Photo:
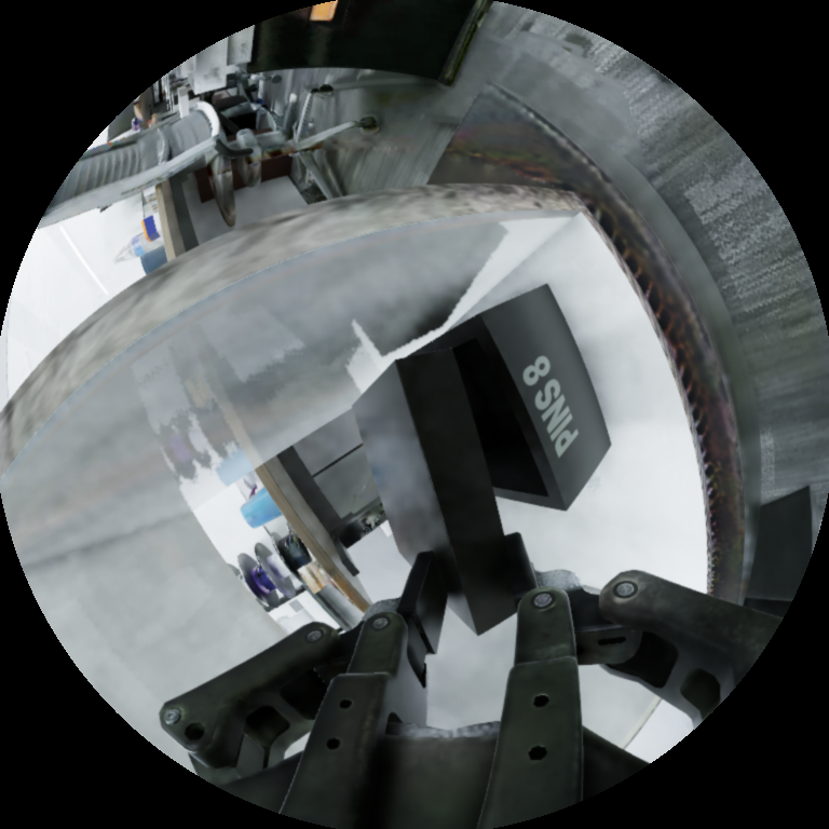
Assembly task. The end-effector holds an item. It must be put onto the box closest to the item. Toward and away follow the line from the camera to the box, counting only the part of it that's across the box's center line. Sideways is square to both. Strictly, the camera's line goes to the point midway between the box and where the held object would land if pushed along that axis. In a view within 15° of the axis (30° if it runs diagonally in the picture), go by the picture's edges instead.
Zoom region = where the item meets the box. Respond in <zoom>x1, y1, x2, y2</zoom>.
<zoom>200, 190, 710, 700</zoom>
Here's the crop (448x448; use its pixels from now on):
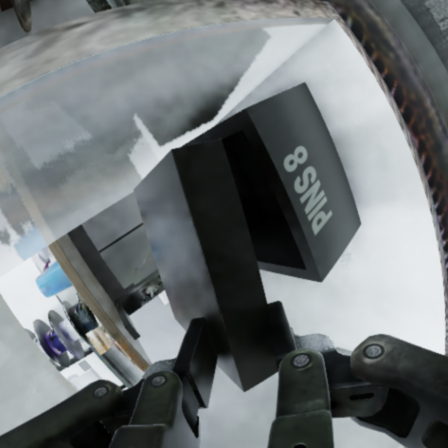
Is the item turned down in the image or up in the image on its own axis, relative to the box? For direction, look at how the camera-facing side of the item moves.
Up
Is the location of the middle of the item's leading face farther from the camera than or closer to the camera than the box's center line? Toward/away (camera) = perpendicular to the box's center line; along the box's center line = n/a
Closer
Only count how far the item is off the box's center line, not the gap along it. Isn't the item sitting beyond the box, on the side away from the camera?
No
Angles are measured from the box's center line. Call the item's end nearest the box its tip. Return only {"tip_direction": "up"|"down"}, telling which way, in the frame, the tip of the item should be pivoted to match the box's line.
{"tip_direction": "up"}
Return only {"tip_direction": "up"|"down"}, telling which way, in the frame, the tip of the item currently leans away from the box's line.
{"tip_direction": "down"}
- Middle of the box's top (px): (233, 210)
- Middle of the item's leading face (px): (205, 257)
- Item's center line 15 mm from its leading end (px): (180, 266)
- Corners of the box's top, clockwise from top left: (166, 157), (244, 108), (322, 283), (225, 262)
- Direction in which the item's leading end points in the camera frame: [0.90, -0.27, 0.35]
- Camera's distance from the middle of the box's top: 16.0 cm
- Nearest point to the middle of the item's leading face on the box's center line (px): (189, 243)
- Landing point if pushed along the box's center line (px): (249, 220)
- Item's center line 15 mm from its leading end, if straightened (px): (184, 273)
